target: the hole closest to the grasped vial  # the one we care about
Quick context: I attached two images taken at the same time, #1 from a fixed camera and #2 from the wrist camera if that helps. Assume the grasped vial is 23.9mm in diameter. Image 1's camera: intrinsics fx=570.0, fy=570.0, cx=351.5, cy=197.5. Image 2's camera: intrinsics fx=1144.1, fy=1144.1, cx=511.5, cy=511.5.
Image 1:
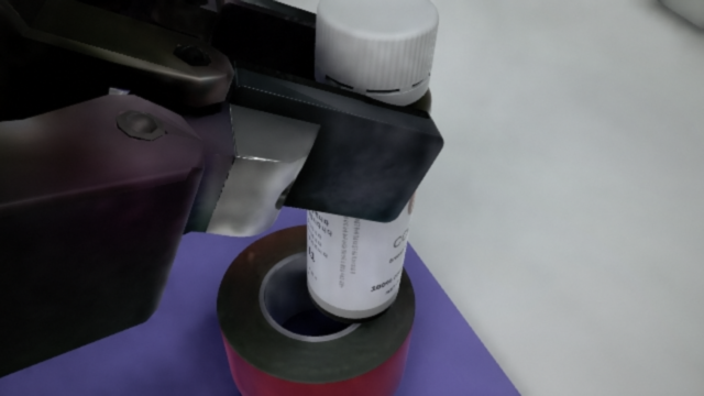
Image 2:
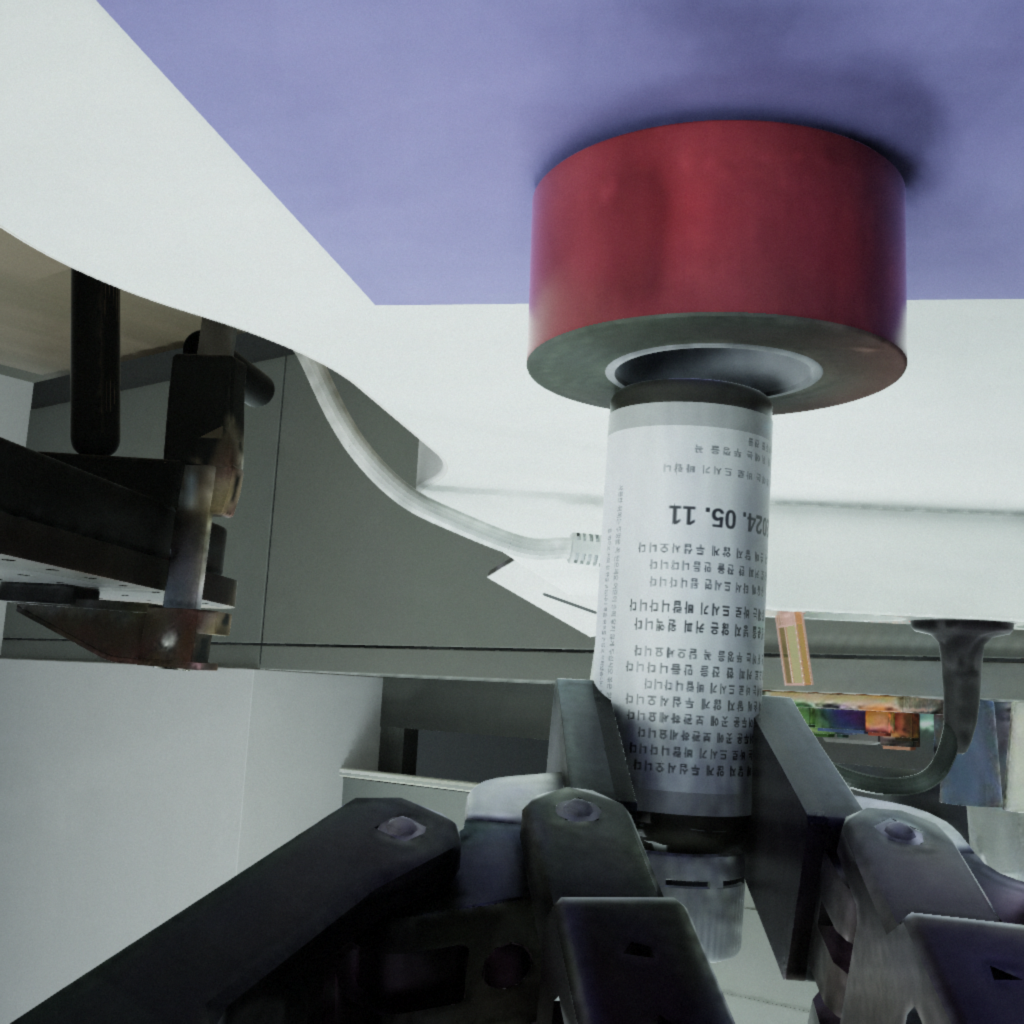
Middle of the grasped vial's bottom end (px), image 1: (352, 288)
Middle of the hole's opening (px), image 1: (316, 292)
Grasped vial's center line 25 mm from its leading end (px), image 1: (358, 223)
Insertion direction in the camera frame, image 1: [-0.04, 0.73, 0.68]
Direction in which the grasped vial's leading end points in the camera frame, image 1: [-0.06, 0.72, 0.69]
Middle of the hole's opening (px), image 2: (712, 375)
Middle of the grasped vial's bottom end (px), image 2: (691, 395)
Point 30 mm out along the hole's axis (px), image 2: (707, 590)
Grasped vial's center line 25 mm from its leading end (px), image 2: (682, 564)
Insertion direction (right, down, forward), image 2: [0.05, -0.99, 0.15]
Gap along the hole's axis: 0.5 mm
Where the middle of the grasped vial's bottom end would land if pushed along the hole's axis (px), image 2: (691, 392)
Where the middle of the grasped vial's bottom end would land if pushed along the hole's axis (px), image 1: (352, 289)
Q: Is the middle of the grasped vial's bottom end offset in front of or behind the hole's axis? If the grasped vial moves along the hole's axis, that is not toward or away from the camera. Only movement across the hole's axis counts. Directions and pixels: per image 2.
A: Behind
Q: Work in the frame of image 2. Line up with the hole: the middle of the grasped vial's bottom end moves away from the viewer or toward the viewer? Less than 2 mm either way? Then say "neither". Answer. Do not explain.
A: Toward
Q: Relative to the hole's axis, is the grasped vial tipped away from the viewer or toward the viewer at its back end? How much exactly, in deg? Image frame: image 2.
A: Away, 0.7 degrees
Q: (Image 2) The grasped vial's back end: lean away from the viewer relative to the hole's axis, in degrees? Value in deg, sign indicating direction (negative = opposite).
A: 0.7
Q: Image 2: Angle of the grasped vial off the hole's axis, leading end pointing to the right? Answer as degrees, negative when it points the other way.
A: 1.3
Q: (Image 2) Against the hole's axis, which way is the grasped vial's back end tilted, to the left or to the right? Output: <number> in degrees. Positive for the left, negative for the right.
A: 1.3
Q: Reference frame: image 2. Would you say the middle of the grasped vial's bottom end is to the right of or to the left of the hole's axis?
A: Left
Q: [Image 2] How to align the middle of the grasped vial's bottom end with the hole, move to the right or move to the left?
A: Right
